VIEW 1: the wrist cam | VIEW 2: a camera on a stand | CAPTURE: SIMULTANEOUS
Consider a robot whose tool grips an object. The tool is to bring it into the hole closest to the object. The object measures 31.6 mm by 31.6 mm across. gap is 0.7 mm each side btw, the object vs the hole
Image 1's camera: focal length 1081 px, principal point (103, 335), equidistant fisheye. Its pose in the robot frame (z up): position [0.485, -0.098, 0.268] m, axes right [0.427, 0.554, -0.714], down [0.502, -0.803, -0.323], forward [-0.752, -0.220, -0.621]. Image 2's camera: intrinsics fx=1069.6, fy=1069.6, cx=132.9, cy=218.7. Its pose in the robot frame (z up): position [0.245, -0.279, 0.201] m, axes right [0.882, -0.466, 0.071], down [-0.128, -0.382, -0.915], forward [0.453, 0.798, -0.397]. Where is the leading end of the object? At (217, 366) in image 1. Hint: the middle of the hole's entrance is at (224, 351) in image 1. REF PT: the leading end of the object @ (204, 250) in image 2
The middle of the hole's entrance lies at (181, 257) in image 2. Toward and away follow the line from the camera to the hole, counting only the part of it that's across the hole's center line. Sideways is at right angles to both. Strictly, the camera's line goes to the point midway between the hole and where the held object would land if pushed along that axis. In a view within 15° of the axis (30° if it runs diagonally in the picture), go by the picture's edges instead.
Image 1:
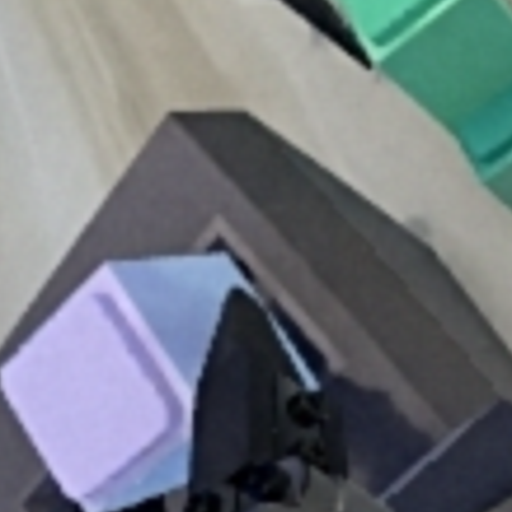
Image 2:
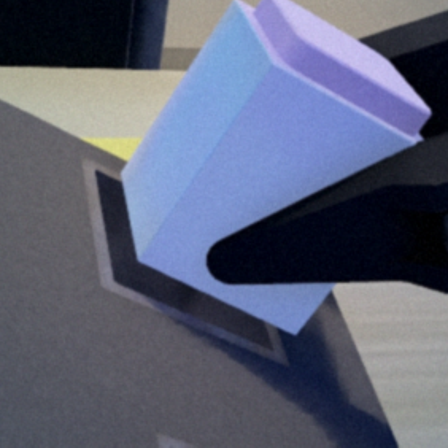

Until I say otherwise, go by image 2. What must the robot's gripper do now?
Tilt the object's back end 4° to the right and 4° toward the viewer, pivoting on its leading end. Twist it 5° anticlockwise, as seen from its back end. Move the object 2 mm to the left. Then guide it straight in.
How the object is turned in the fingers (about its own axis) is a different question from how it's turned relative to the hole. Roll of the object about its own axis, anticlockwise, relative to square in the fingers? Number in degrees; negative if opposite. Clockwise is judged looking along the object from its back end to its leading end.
-1
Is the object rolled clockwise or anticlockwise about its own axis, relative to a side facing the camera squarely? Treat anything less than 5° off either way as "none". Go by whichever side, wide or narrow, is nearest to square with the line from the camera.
Anticlockwise
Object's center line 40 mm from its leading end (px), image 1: (90, 396)
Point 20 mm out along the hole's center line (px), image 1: (162, 371)
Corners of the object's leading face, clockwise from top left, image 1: (124, 347), (226, 252), (321, 387), (207, 475)
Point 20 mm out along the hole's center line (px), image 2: (248, 174)
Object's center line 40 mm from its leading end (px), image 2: (337, 64)
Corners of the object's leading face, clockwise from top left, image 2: (119, 172), (258, 242), (296, 336), (136, 261)
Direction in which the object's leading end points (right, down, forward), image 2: [-0.52, 0.77, 0.37]
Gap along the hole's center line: 4 mm
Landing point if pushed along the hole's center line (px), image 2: (192, 265)
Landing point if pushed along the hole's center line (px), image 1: (227, 362)
